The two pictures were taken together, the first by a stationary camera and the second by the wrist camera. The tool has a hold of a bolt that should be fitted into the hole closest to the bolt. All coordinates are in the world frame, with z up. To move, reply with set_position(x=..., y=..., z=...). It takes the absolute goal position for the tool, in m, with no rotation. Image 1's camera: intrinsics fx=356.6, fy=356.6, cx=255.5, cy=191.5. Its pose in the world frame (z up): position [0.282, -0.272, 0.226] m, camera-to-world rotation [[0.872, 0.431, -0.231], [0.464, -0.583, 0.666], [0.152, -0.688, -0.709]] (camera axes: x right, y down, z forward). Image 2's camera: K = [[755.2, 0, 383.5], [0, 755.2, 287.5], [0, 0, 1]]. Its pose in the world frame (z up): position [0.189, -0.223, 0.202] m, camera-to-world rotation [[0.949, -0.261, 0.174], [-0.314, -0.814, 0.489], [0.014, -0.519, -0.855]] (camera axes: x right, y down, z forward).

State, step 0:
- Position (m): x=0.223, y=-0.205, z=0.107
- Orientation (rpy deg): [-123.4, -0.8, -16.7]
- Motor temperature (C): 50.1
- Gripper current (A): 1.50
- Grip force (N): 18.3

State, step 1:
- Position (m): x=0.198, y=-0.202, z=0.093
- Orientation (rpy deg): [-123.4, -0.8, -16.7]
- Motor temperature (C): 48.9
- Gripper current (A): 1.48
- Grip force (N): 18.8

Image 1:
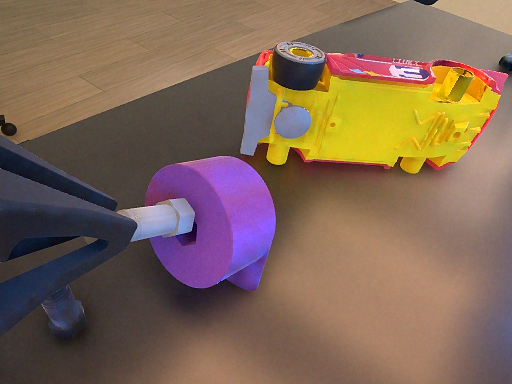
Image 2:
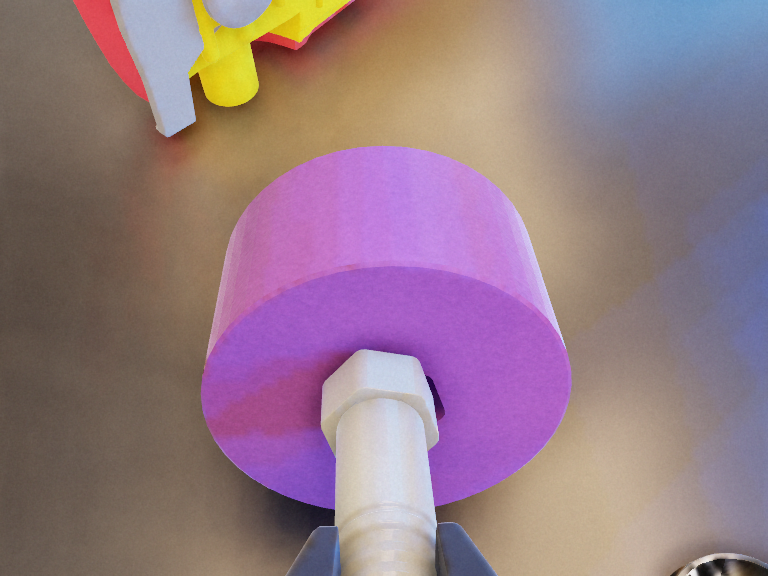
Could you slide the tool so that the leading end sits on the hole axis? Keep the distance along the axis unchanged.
set_position(x=0.199, y=-0.205, z=0.086)

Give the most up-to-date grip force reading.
18.8 N

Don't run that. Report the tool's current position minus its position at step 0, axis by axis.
x=-0.025, y=0.003, z=-0.014

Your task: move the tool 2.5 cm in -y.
set_position(x=0.198, y=-0.227, z=0.093)
